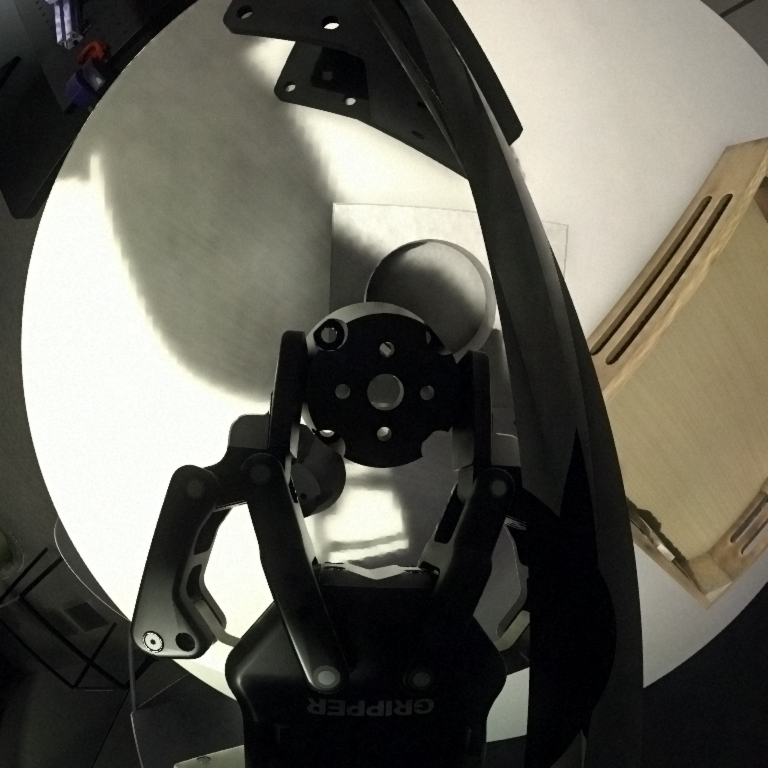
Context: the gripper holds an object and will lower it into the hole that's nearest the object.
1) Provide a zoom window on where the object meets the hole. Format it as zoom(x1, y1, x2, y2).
zoom(190, 140, 570, 520)
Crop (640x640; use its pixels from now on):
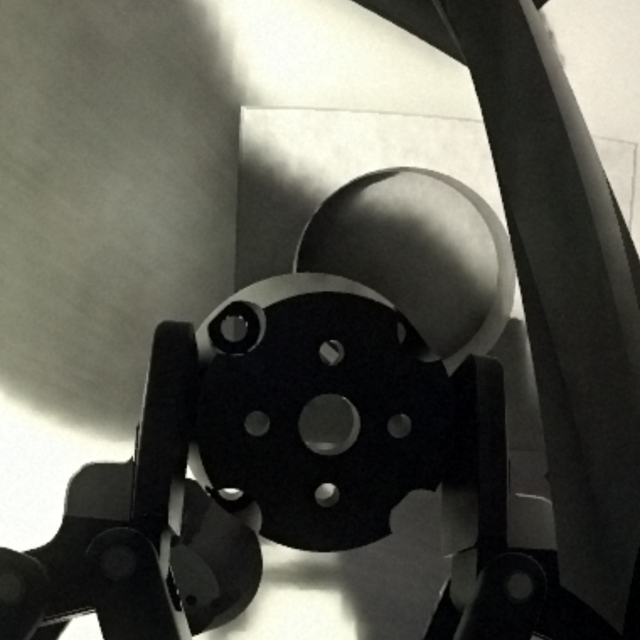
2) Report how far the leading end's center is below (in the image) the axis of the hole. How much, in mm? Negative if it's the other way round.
25.9
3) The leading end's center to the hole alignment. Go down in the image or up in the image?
Up
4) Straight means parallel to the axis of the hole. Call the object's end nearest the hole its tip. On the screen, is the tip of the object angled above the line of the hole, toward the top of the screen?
No
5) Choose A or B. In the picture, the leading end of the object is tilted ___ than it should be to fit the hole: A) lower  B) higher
A
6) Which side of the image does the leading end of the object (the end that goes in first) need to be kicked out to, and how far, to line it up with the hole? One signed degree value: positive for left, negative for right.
-7.9°
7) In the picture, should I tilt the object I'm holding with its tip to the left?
No
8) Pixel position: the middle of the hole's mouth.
(406, 280)
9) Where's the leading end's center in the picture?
(308, 406)
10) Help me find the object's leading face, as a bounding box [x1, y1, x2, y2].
[174, 273, 436, 535]
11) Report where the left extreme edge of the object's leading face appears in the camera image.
(174, 408)
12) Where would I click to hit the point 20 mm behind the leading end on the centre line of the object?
(318, 415)
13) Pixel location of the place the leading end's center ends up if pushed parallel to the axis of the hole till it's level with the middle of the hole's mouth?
(312, 369)
